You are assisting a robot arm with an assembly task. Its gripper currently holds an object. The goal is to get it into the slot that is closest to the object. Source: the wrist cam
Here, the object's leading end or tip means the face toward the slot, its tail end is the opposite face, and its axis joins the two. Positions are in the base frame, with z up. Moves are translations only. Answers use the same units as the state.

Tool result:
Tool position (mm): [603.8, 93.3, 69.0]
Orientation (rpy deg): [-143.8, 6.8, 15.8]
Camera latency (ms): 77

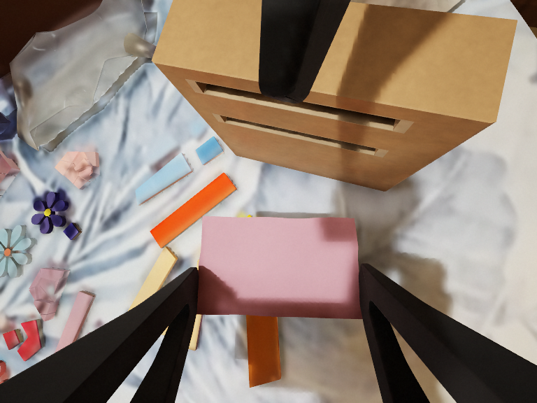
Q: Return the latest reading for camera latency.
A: 77 ms
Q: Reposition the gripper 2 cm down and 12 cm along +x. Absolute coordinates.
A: [723.8, 93.3, 49.0]
